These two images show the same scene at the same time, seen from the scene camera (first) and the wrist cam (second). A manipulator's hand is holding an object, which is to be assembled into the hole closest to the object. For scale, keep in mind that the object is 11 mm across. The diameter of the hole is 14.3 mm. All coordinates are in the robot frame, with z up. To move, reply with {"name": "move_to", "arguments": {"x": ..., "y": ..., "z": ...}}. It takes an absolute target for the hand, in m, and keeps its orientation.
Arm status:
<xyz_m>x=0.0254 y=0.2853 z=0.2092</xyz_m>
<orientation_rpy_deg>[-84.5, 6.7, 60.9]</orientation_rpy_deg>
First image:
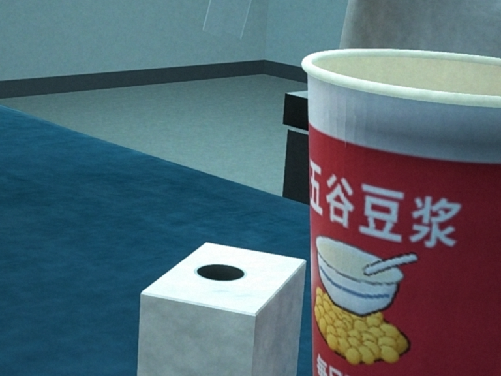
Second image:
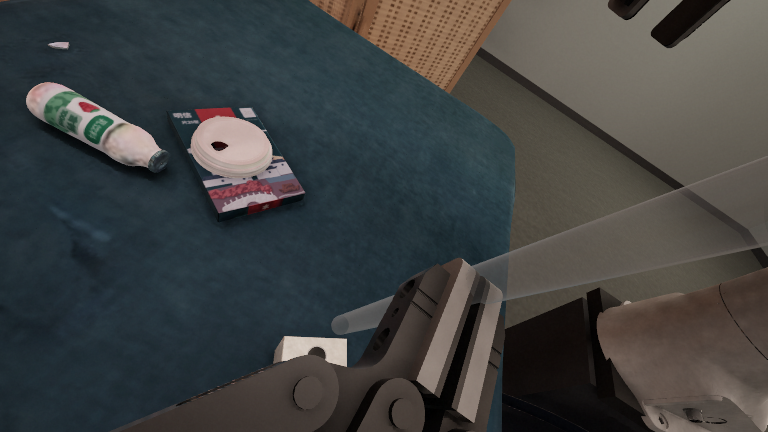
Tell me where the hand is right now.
x=0.0254 y=0.2853 z=0.2092
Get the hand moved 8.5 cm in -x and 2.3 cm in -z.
{"name": "move_to", "arguments": {"x": -0.0596, "y": 0.2853, "z": 0.1862}}
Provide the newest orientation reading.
[-84.5, 6.7, 60.9]
